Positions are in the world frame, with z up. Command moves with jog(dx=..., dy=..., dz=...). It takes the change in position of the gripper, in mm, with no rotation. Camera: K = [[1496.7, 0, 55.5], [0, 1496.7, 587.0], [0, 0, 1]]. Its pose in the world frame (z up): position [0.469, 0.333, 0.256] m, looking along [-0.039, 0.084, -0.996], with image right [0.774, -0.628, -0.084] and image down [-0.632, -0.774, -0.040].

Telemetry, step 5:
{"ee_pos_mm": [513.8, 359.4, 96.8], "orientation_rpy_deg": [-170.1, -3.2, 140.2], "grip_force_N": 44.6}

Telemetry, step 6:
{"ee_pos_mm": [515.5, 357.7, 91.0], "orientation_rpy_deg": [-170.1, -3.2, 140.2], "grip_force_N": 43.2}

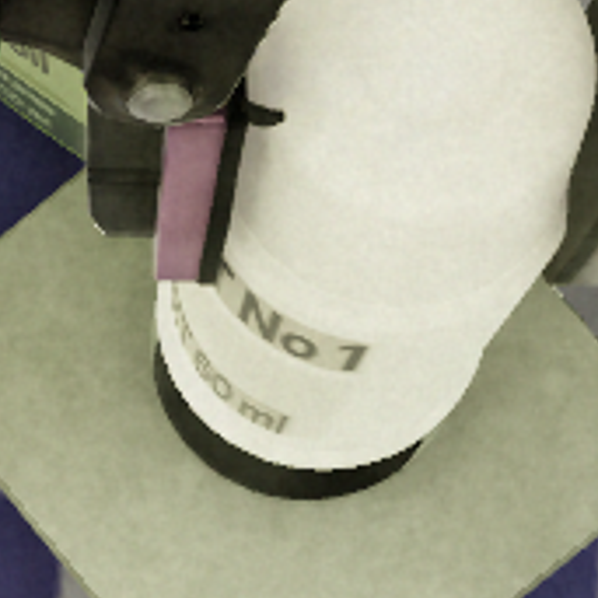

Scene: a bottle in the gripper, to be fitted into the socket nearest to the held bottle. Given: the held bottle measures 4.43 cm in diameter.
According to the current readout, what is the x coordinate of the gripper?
515.5 mm
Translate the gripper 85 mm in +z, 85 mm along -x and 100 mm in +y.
jog(dx=-85.0, dy=100.0, dz=85.0)
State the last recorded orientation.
[-170.1, -3.2, 140.2]
